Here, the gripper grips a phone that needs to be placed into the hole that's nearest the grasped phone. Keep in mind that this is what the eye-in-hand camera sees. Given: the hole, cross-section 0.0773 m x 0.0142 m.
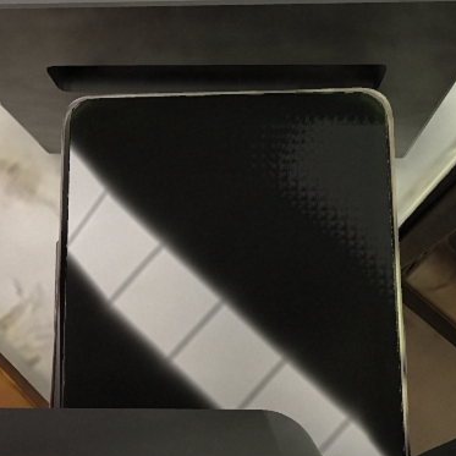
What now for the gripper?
Swing the phone's tail end 3.1° left, pivoting on its leading end. Turn it 2.4° counterclockwise, as seen from its tail end. Move the phone 3 mm left and 3 mm to the near side. Then slide it straight in.
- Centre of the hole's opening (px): (212, 79)
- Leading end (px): (222, 98)
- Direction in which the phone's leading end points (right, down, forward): [0.00, -0.99, 0.16]
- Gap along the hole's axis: 3 mm
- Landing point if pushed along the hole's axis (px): (223, 84)
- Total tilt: 3.3°
